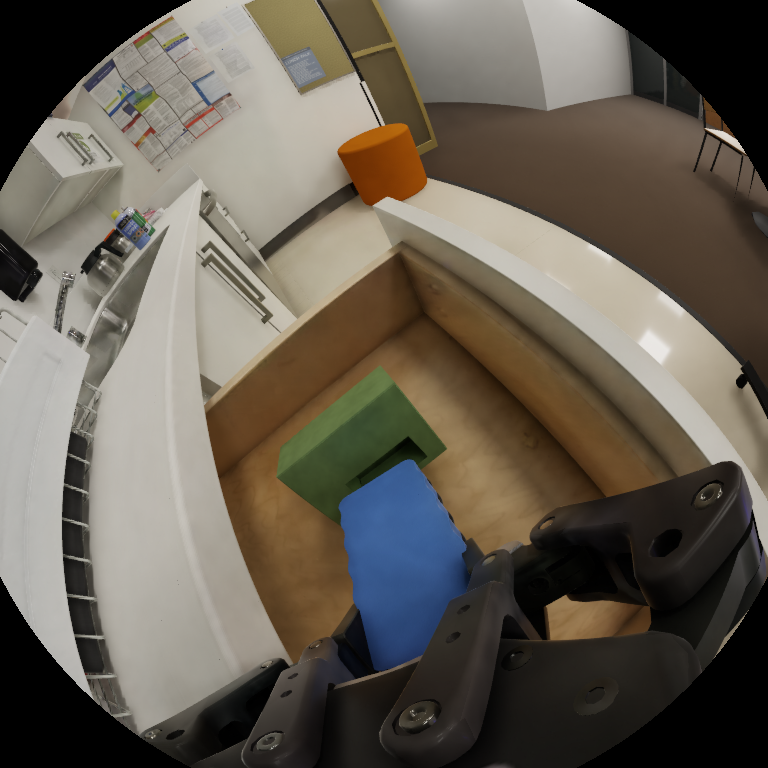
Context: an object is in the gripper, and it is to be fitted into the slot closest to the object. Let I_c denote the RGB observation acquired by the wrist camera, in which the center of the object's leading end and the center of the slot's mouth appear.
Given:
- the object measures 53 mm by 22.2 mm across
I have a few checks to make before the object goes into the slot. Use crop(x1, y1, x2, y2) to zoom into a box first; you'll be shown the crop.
crop(240, 370, 600, 730)
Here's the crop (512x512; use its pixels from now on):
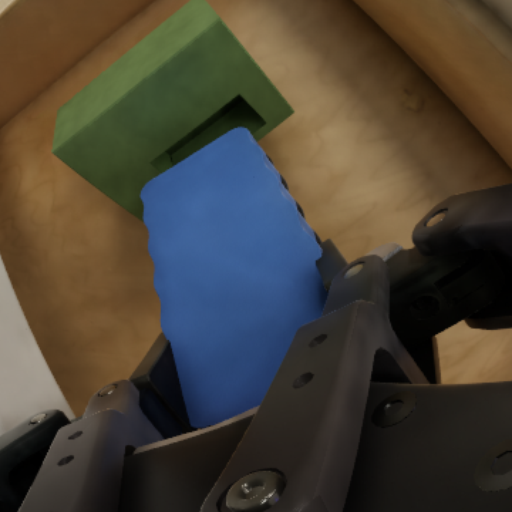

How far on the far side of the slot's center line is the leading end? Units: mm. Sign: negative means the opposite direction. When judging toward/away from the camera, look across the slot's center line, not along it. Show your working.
Leading end at (204,170), slot at (208,143)
Gap along the axis ≈ 22.3 mm
Pushed straight in, it lands at (193,141)
Its miss has a component of 7.7 px toward the camera
Scale that way ≈ 1.68 px/mm
Offset = 7.7 / 1.68 = 4.6 mm
Answer: -4.6

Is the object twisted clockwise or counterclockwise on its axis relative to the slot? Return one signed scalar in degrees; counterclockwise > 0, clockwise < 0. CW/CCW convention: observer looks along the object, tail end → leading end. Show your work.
Across its leading end, its midline runs from (158,197) to (251,141)
Matched to the slot, that would run from (162,200) to (248,137)
So it's rolled about 6° clockwise
Answer: -6

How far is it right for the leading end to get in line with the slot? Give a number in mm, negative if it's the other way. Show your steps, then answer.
Leading end at (204,170), slot at (208,143)
Gap along the axis ≈ 22.3 mm
Pushed straight in, it lands at (193,141)
Its miss has a component of 13.5 px left
Scale that way ≈ 2.14 px/mm
Offset = 13.5 / 2.14 = 6.3 mm
Answer: 6.3

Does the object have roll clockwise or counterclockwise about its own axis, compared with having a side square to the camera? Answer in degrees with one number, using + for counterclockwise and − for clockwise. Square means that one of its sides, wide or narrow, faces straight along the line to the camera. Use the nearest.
17

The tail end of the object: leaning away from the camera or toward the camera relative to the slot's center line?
toward

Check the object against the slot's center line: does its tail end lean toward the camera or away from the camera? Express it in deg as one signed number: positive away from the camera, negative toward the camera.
-2
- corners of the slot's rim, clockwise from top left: (149,162), (240,92), (266,123), (179,188)
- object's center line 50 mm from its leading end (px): (235,258)
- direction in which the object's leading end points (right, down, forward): [-0.21, -0.29, 0.93]
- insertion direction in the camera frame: [-0.23, -0.31, 0.92]
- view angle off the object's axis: 40°
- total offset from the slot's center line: 7.8 mm
